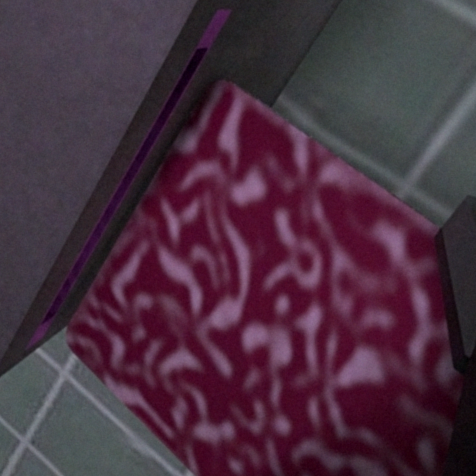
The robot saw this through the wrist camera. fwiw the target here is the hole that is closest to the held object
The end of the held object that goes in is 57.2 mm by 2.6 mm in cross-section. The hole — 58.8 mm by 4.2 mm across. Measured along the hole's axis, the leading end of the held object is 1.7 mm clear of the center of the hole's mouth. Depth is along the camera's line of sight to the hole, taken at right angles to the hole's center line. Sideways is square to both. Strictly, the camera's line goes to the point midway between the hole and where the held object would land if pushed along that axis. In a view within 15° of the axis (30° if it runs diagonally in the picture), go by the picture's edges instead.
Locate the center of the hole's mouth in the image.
(115, 201)
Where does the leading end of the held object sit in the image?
(134, 214)
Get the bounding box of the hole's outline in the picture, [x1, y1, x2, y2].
[39, 45, 210, 327]
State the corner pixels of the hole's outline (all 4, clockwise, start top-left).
(196, 49), (210, 45), (54, 316), (39, 327)
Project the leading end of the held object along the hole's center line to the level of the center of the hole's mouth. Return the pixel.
(127, 208)
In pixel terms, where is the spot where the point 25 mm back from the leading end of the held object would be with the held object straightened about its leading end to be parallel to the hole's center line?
(251, 315)
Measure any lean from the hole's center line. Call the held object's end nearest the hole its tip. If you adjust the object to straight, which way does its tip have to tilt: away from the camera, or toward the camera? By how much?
Toward the camera, 6 degrees
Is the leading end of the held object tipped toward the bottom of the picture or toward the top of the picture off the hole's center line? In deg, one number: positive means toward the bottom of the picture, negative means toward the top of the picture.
0
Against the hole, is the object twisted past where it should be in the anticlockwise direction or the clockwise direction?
clockwise
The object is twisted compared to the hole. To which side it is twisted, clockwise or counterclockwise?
Clockwise
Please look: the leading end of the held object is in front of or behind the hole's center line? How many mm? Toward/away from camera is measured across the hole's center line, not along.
8.7 mm behind
